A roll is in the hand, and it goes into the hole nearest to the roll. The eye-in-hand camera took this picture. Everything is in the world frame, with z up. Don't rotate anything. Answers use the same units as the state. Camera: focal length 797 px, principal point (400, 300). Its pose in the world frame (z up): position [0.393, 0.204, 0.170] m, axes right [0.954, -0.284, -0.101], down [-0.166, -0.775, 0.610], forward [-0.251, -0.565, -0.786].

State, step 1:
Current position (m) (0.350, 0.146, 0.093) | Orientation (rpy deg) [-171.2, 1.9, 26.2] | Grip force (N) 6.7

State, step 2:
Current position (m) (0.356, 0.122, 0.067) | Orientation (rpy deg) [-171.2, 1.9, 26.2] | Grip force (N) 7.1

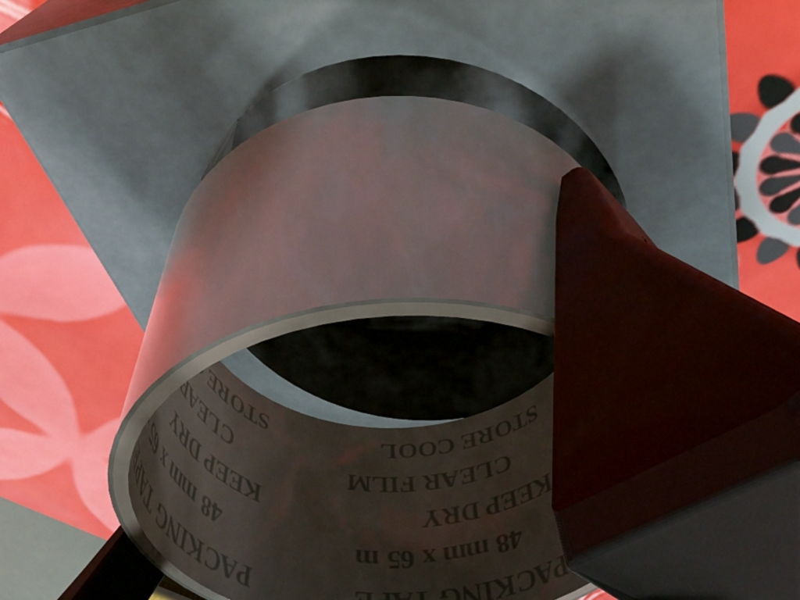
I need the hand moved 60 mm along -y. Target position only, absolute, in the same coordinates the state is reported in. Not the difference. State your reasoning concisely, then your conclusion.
Now at (0.356, 0.122, 0.067)
Move by (0.000, -0.060, 0.000)
x: 0.356 + 0.000 = 0.356
y: 0.122 - 0.060 = 0.062
z: 0.067 + 0.000 = 0.067
Answer: (0.356, 0.062, 0.067)
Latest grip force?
7.1 N
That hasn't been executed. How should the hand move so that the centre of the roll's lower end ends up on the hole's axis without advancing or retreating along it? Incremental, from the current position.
(0.002, 0.000, 0.000)
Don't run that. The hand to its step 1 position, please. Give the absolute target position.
(0.350, 0.146, 0.093)
